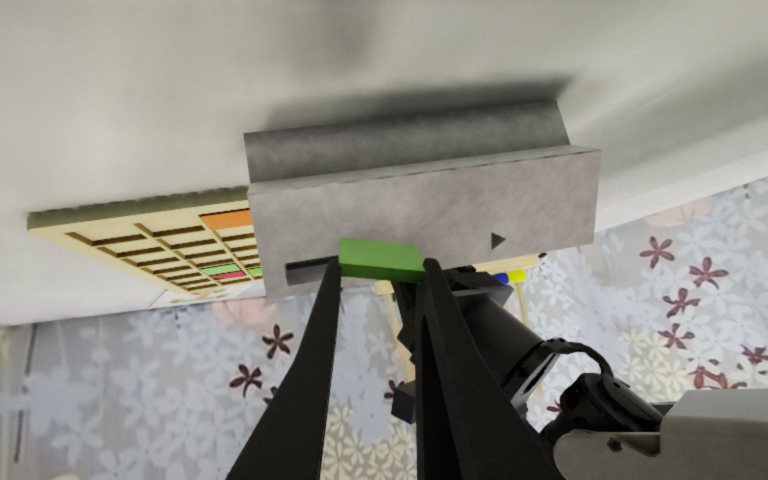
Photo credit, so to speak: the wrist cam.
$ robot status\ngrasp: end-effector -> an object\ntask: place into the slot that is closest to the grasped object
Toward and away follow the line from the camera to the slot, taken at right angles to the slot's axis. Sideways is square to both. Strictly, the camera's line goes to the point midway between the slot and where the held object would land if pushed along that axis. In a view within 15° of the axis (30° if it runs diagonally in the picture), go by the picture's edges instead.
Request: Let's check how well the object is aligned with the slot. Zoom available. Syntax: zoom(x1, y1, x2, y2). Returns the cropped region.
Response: zoom(240, 100, 520, 380)
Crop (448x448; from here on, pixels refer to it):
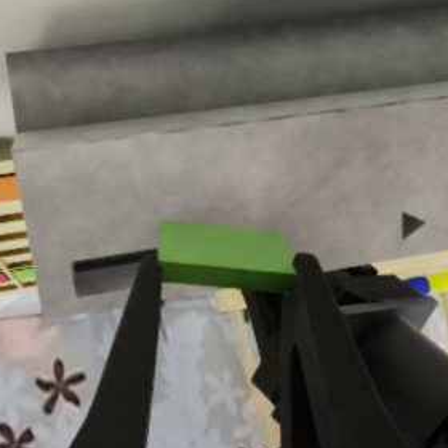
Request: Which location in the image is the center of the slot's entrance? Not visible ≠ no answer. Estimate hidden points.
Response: (140, 269)
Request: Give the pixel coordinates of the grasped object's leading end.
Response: (220, 233)
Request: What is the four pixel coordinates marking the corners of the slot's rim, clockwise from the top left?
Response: (69, 262), (204, 240), (208, 275), (76, 297)
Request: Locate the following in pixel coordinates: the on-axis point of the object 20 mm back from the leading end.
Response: (227, 268)
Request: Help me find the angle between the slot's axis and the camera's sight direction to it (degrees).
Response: 22.4°
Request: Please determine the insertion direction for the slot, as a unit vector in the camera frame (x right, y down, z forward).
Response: [-0.23, -0.30, 0.92]
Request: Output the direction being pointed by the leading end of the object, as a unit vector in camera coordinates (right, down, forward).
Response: [-0.08, -0.29, 0.95]
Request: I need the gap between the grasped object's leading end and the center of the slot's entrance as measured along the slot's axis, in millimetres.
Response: 11.2 mm
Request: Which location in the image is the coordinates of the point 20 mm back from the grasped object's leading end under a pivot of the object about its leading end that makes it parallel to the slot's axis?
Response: (244, 269)
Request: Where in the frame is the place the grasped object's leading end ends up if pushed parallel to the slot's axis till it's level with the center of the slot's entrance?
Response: (209, 217)
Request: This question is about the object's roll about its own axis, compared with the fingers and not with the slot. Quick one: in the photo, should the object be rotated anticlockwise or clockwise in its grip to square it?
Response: It should be rotated anticlockwise in its grip.
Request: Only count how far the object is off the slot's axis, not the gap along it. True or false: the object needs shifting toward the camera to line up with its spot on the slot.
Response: False
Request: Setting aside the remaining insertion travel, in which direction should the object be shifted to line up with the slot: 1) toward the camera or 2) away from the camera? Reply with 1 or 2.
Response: 2
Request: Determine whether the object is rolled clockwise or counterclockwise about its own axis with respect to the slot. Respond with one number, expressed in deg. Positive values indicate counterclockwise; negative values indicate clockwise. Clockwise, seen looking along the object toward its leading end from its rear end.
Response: -12.4
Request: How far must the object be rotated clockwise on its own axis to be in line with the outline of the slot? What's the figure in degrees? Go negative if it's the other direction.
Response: -12.4
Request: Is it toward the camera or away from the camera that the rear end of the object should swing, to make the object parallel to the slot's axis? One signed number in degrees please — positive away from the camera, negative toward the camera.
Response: 4.6
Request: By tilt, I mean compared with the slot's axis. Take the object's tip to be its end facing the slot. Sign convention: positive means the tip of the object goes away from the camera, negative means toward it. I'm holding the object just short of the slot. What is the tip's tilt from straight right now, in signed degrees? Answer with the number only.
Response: 4.6
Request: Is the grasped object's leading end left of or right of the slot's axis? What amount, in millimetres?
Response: right, 18.4 mm
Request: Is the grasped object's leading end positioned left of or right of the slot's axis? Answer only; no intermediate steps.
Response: right
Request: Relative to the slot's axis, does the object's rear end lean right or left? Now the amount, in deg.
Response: left, 7.6°
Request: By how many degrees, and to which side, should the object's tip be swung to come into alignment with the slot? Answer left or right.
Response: 7.6 degrees, left
